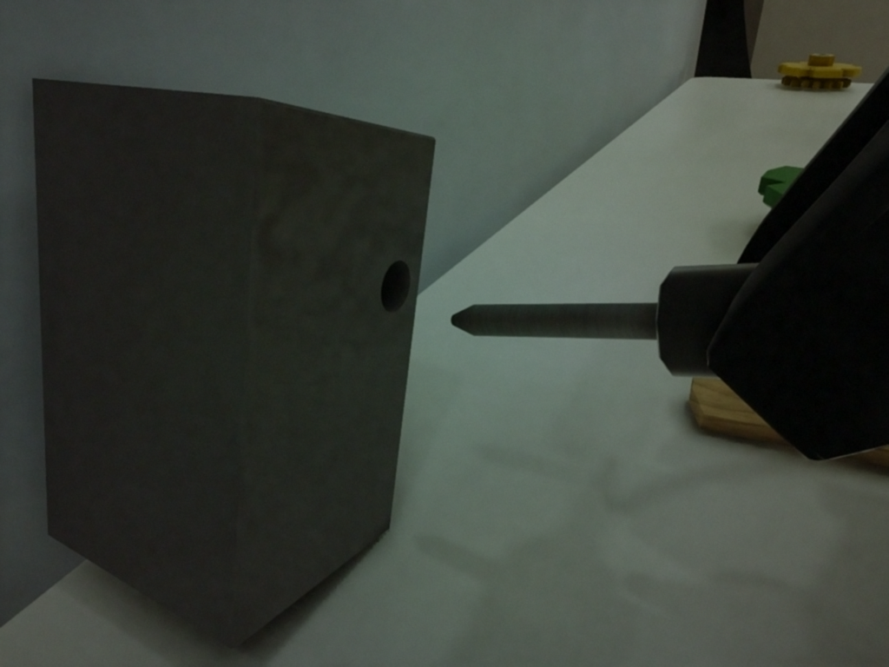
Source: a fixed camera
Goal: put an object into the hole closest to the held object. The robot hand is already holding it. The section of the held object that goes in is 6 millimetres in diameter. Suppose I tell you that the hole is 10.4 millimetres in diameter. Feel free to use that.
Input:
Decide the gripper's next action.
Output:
Swing the object's rear end 12° down in the image and 7° away from the camera, pivoting on its leading end. Shift the object 3.7 mm up in the image and 3.1 mm toward the camera. Then slide it straight in.
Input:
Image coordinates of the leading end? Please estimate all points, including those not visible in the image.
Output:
(452, 320)
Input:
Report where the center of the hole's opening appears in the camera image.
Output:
(396, 286)
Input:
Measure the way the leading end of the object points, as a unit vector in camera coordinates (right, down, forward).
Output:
[-0.84, -0.02, 0.54]
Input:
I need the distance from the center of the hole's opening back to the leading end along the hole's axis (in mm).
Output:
12.2 mm
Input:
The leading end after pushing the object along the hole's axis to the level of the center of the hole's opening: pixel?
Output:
(399, 306)
